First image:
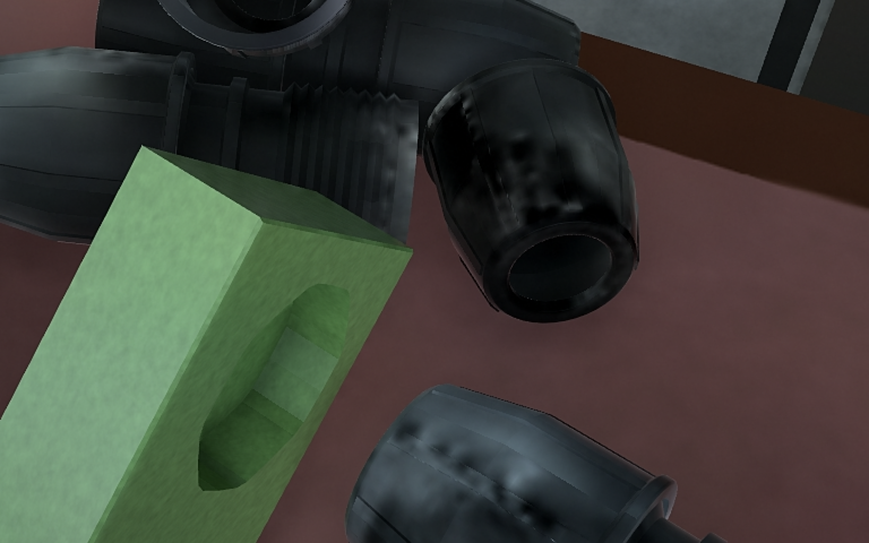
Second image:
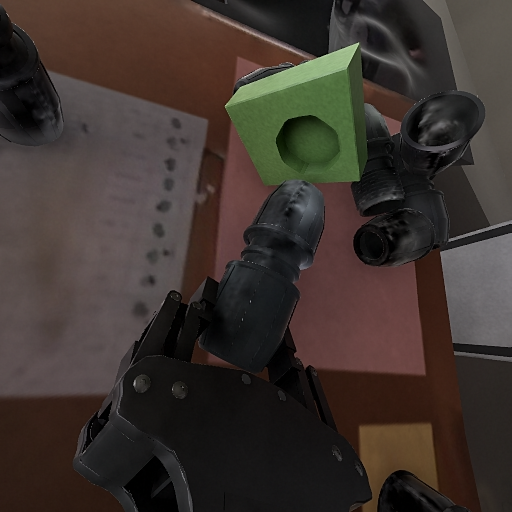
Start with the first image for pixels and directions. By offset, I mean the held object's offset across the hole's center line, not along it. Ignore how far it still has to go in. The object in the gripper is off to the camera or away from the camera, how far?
Away from the camera, 25.6 mm.
